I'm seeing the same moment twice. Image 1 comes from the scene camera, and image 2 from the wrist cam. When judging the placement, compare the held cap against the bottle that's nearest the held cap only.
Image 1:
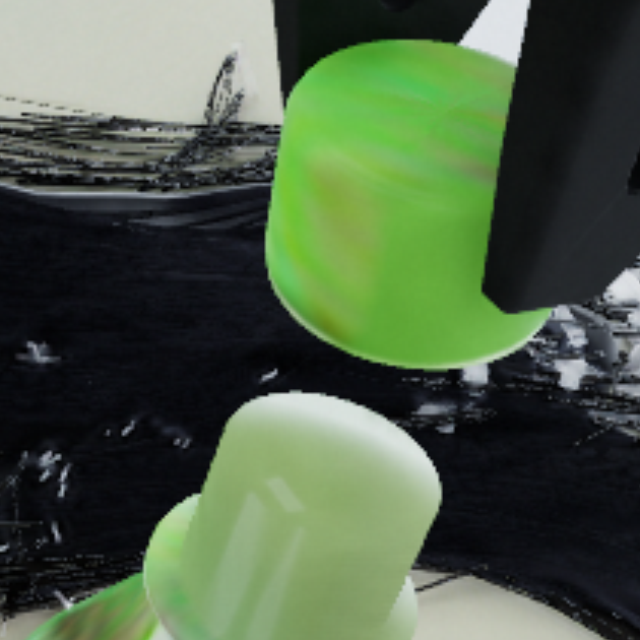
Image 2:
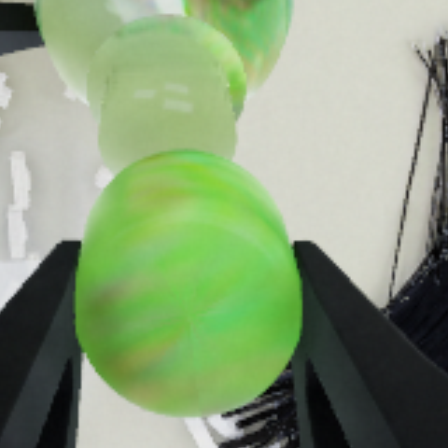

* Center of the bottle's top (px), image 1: x=334, y=462
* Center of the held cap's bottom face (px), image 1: x=412, y=269
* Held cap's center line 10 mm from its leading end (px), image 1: x=427, y=190
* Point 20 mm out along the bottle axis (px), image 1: x=397, y=309
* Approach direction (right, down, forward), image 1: [-0.36, 0.84, 0.40]
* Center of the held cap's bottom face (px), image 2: x=184, y=244
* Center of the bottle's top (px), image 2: x=167, y=140
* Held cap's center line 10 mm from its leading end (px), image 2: x=186, y=277
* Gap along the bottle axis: 22.9 mm
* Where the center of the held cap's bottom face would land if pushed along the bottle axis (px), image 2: x=181, y=154
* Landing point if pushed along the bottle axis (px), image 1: x=340, y=442

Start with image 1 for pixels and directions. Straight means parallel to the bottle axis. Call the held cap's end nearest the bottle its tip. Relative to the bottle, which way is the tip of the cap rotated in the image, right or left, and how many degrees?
Right, 9 degrees

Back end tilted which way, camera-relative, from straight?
Toward the camera.

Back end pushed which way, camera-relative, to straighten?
Away from the camera.

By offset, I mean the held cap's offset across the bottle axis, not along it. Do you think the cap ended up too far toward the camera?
No

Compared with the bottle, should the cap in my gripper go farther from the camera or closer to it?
It should go closer to the camera.
